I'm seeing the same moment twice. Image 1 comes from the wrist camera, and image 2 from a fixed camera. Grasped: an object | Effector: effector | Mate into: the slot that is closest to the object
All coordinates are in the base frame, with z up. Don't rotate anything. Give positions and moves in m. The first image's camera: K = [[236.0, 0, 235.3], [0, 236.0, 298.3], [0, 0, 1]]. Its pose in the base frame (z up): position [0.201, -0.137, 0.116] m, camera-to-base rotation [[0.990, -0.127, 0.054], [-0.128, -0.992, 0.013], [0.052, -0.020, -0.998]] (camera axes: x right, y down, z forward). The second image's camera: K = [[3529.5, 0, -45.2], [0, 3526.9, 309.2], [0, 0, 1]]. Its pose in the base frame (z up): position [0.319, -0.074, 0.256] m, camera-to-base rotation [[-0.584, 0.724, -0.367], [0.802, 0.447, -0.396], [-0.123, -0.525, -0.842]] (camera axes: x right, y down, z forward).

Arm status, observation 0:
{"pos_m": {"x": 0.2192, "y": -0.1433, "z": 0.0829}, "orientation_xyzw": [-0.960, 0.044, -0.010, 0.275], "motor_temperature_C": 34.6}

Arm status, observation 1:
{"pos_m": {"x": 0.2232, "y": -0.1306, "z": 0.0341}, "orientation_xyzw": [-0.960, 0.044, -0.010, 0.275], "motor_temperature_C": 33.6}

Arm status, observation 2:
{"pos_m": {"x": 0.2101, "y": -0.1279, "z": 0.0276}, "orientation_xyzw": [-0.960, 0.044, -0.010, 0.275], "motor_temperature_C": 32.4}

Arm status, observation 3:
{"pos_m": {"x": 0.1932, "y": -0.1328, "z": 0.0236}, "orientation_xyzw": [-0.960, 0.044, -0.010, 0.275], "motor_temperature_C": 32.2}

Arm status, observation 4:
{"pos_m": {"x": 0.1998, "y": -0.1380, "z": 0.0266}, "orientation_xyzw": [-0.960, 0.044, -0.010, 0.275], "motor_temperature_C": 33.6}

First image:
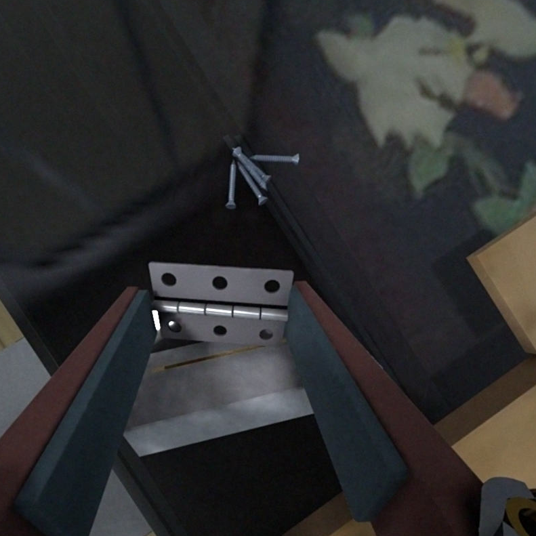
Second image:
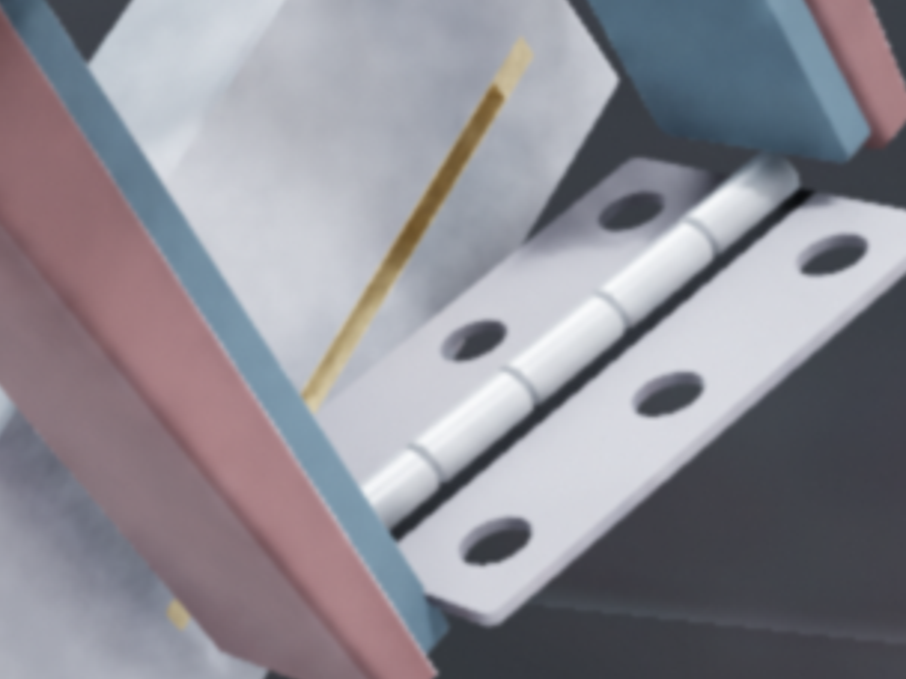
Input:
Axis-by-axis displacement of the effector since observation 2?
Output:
{"x": -0.0103, "y": -0.0101, "z": -0.0010}
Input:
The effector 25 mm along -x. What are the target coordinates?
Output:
{"x": 0.1748, "y": -0.1380, "z": 0.0266}
